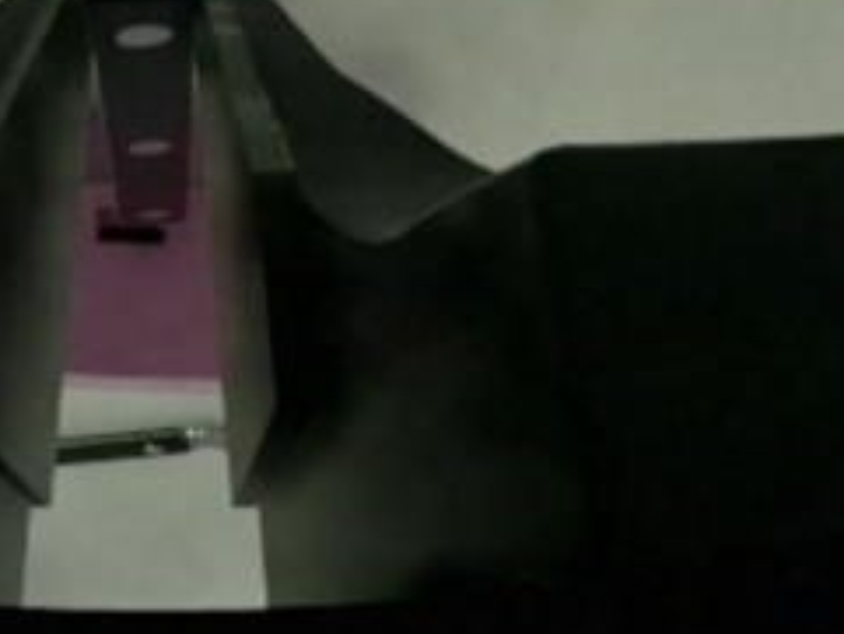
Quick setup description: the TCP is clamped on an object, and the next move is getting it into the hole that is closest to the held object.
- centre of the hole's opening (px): (129, 225)
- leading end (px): (152, 214)
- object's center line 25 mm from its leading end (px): (151, 183)
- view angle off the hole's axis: 12.1°
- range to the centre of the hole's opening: 25.6 cm
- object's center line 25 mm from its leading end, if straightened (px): (152, 184)
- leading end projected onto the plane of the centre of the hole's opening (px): (153, 225)
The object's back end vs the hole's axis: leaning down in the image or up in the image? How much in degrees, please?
0.3° up
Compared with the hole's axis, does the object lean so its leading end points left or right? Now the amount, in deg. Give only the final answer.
0.3° right
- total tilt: 0.4°
